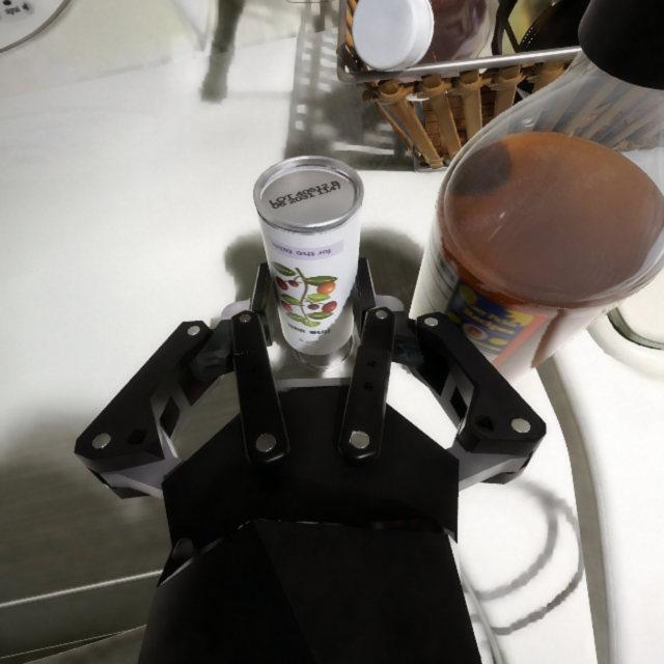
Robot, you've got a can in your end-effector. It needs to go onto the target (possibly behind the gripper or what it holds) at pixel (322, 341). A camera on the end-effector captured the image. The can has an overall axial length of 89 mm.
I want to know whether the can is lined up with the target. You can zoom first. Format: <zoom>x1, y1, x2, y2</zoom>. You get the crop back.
<zoom>180, 130, 490, 440</zoom>
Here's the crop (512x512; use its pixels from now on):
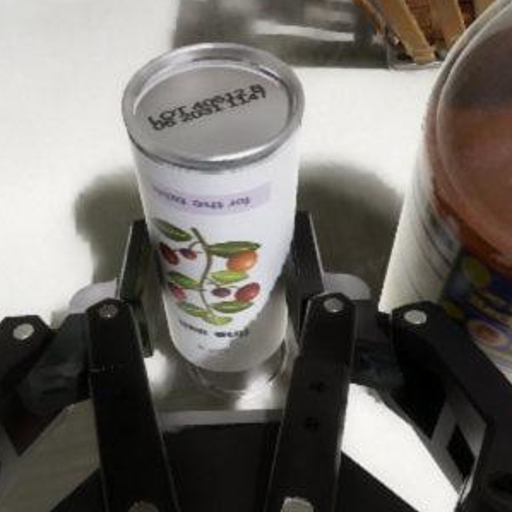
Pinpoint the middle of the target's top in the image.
(236, 348)
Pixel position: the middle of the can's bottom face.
(228, 320)
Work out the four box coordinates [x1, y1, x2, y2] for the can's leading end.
[169, 274, 286, 371]
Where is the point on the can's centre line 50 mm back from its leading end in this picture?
(221, 220)
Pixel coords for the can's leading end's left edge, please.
(170, 332)
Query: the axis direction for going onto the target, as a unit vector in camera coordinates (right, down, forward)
[0.08, 0.39, 0.92]
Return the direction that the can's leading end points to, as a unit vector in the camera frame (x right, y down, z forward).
[0.01, 0.54, 0.84]
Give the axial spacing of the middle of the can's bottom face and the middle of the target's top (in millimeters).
27.5 mm
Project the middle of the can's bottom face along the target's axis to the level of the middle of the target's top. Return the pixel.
(236, 350)
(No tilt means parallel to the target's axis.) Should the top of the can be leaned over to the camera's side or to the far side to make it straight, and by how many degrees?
To the camera's side, 8.5 degrees.
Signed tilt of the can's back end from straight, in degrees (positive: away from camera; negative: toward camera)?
+8.5°
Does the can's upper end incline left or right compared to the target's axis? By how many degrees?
right, 6.2 degrees
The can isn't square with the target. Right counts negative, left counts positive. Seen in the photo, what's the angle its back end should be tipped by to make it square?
6.2°
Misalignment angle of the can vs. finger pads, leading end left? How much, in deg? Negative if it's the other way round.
0.2
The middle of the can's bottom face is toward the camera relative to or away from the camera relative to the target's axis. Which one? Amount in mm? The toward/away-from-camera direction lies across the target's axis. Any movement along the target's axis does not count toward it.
toward, 0.4 mm
